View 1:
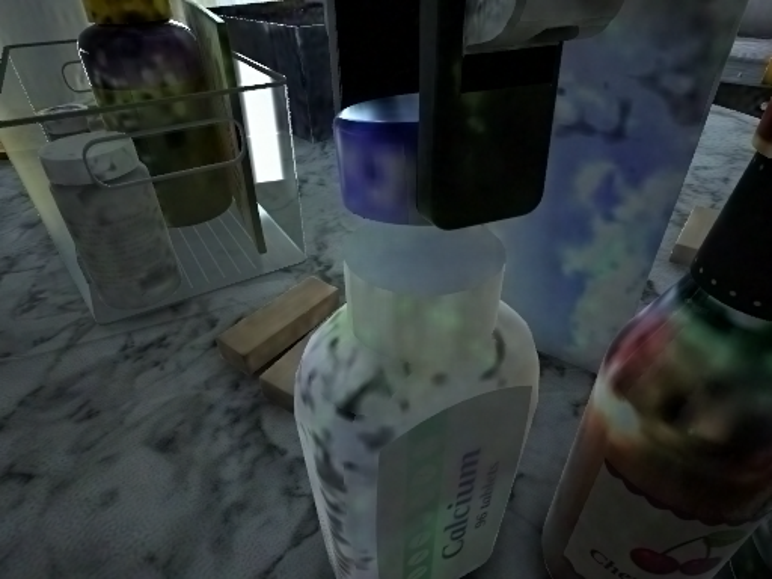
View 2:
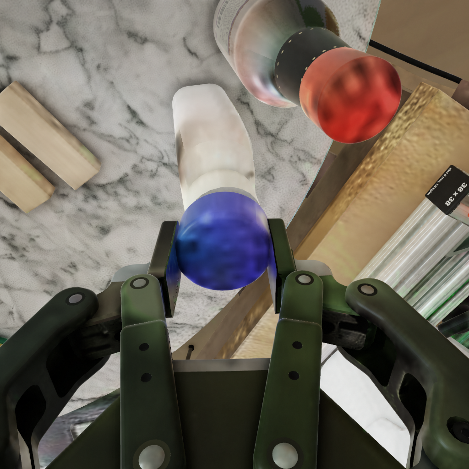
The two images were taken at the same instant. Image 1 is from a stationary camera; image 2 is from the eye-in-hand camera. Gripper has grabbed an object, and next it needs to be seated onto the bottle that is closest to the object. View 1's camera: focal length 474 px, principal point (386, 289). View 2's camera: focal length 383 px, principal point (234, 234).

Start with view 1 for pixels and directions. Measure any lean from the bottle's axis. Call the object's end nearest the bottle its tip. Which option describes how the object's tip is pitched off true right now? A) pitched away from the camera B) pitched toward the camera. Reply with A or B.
B
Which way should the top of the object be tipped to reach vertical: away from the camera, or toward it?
toward
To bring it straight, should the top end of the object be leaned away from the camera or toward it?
Lean it 6 degrees toward the camera.
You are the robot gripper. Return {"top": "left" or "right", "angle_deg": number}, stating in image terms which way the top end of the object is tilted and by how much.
{"top": "left", "angle_deg": 4}
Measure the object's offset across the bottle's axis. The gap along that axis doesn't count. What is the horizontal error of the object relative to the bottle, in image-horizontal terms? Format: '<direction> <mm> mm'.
right 2.0 mm
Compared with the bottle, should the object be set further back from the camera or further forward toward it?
Further forward
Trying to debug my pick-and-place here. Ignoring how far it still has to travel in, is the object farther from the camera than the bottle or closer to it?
Farther
